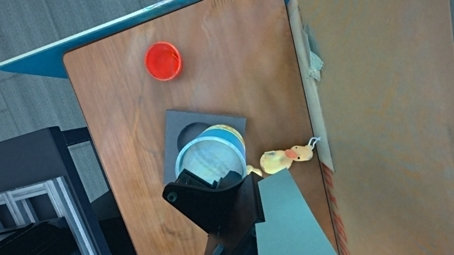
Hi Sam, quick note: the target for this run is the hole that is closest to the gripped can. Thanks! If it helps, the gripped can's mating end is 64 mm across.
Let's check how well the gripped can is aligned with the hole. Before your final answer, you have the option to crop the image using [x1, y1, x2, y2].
[130, 50, 300, 220]
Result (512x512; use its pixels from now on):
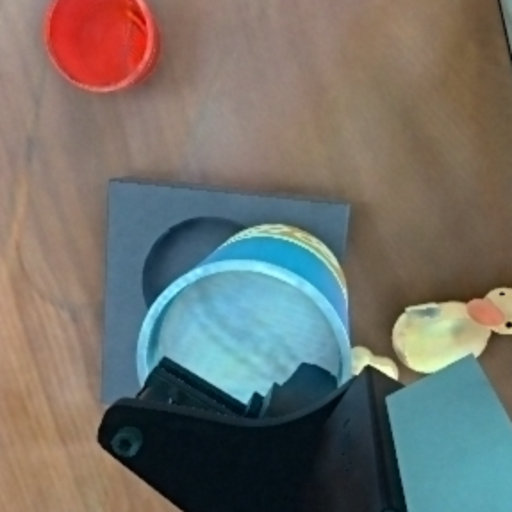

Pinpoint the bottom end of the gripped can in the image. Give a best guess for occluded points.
[274, 295]

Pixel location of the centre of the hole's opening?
[210, 286]

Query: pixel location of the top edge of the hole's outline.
[209, 216]

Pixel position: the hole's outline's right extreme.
[281, 288]

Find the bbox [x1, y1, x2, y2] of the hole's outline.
[142, 216, 280, 353]

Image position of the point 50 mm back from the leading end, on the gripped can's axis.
[256, 334]

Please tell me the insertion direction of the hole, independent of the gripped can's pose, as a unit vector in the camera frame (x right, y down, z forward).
[0.09, -0.16, 0.98]

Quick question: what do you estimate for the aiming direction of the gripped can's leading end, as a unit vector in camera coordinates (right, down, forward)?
[0.09, -0.16, 0.98]

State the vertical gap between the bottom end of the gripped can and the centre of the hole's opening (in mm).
5 mm

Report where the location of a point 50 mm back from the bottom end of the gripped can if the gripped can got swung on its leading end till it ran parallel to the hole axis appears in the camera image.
[256, 334]

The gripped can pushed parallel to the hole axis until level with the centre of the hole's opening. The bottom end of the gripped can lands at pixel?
[276, 292]

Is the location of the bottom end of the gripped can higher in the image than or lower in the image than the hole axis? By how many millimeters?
Lower, 2 mm

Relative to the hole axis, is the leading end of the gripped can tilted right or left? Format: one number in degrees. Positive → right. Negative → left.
0

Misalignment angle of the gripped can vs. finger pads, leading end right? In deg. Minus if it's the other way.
0

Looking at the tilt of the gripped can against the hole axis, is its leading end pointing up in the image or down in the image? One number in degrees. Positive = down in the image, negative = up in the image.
0
